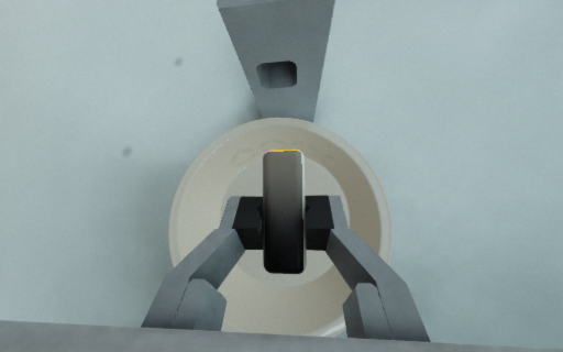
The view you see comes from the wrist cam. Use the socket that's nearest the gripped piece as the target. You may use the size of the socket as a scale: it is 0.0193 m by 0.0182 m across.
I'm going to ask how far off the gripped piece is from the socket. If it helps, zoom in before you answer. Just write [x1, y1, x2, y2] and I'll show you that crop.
[150, 12, 490, 352]
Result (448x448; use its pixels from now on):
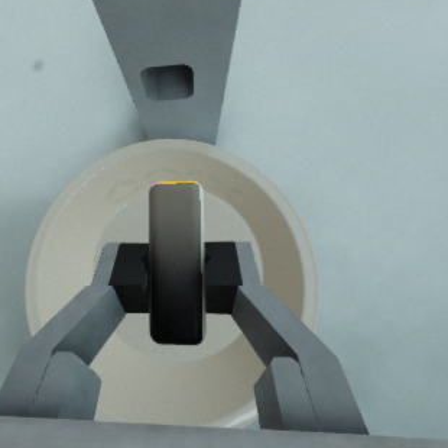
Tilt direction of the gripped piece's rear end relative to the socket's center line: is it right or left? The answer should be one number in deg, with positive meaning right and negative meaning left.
-0.2
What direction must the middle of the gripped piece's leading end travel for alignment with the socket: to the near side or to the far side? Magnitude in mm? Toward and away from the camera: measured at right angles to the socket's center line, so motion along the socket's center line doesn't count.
far side, 0.9 mm
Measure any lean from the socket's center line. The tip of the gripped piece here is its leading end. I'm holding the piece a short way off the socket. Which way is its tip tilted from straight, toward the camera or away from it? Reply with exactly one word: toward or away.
toward
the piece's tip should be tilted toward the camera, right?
no
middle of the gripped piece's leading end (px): x=176, y=184
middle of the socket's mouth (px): x=168, y=84
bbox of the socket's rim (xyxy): [140, 64, 193, 100]
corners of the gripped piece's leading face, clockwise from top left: x=149, y=180, x=200, y=178, x=199, y=187, x=157, y=188
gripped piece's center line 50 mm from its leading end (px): x=178, y=331
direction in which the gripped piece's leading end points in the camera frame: [-0.01, -1.00, 0.07]
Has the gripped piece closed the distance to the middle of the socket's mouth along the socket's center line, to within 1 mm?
no
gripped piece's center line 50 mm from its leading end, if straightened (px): x=179, y=337
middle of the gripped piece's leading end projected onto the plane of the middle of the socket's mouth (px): x=174, y=82
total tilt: 5.6°
